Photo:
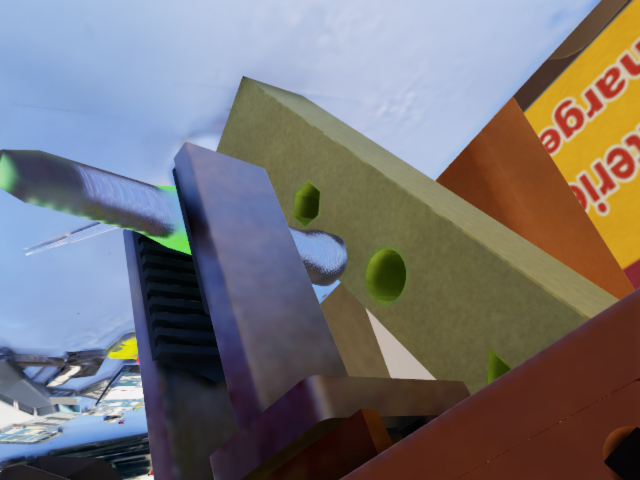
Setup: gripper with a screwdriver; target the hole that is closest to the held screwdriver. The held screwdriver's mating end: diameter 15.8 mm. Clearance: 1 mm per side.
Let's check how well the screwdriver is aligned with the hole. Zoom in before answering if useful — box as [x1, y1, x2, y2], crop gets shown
[260, 190, 440, 370]
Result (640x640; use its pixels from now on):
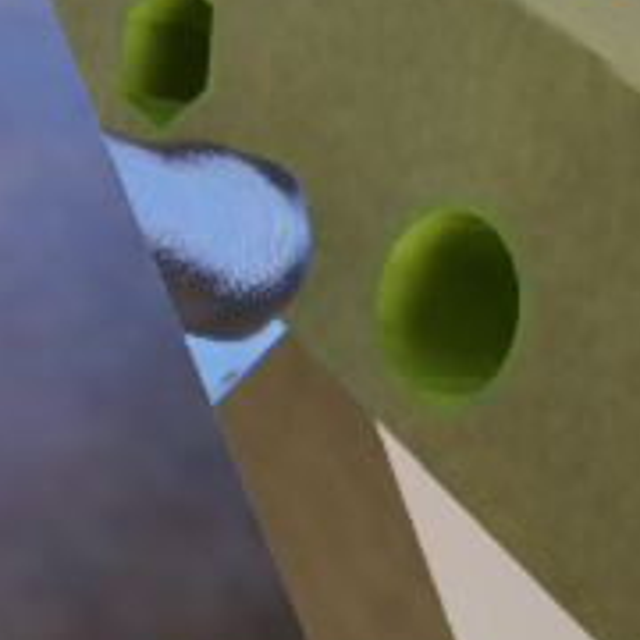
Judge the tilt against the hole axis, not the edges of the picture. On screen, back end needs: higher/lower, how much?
Lower, 8°
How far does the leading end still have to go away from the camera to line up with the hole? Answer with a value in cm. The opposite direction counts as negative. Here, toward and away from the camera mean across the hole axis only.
0.1
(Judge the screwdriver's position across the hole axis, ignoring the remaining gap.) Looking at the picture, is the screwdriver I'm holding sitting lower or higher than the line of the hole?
higher
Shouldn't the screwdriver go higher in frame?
No
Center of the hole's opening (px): (446, 304)
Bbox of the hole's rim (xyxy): [378, 210, 519, 400]
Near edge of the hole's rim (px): (519, 311)
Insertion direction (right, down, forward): [0.76, 0.09, 0.64]
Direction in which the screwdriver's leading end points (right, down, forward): [0.74, 0.23, 0.63]
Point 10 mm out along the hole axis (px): (369, 298)
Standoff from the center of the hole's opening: 2.3 cm
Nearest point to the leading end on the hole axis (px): (257, 290)
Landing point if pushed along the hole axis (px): (453, 274)
